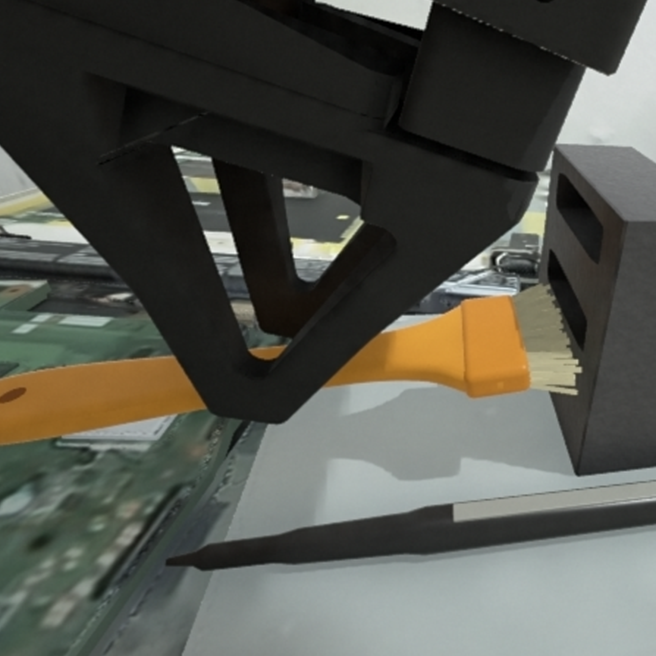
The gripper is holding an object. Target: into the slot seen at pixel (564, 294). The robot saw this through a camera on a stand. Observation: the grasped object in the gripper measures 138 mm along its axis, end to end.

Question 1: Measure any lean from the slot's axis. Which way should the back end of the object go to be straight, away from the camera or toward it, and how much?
Toward the camera, 6 degrees.

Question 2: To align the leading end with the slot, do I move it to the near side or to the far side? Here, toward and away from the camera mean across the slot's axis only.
far side

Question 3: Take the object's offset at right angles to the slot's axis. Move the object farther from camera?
Yes

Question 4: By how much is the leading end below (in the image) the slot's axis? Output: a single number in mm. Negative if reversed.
9.8

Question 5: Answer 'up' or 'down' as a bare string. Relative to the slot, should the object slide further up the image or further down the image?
up
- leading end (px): [564, 330]
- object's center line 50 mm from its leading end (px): [363, 357]
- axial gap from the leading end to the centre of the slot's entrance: 3.5 mm
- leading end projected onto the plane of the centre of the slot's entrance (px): [577, 330]
